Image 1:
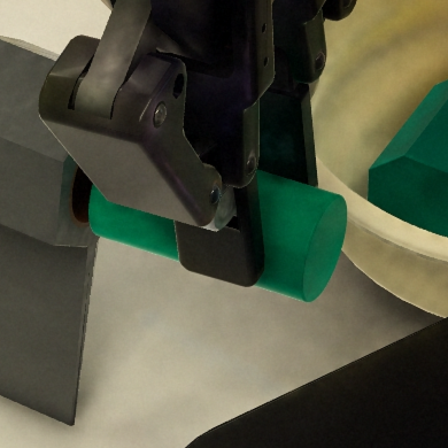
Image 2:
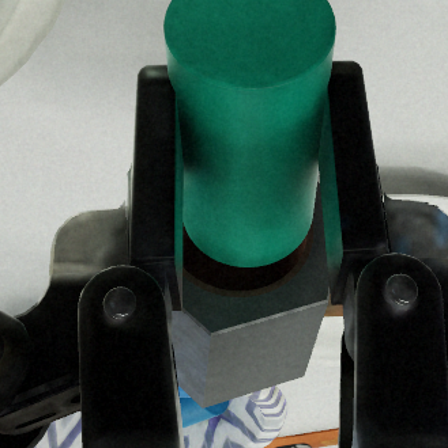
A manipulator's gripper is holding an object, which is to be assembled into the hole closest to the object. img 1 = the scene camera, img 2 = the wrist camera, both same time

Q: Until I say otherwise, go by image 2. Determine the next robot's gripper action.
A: Swing the object's back end 4 degrees right and 2 degrees away from the camera, pivoting on its leading end. Move the object 1.6 mm left and 2.3 mm towards the camera. Then push it straight in.
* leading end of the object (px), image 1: (112, 182)
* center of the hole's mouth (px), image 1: (102, 167)
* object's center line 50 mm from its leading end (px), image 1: (290, 238)
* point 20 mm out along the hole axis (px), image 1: (170, 194)
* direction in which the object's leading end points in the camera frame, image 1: [-0.89, -0.29, 0.36]
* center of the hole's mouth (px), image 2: (237, 226)
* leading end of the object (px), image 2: (247, 208)
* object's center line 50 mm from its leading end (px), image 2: (249, 58)
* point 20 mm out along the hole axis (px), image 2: (244, 174)
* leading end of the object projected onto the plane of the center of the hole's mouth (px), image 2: (246, 218)
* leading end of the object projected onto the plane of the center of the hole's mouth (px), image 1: (99, 177)

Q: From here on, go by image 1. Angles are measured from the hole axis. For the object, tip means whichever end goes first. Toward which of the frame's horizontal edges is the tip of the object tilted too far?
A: Toward the bottom edge

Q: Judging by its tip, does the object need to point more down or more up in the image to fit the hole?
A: up
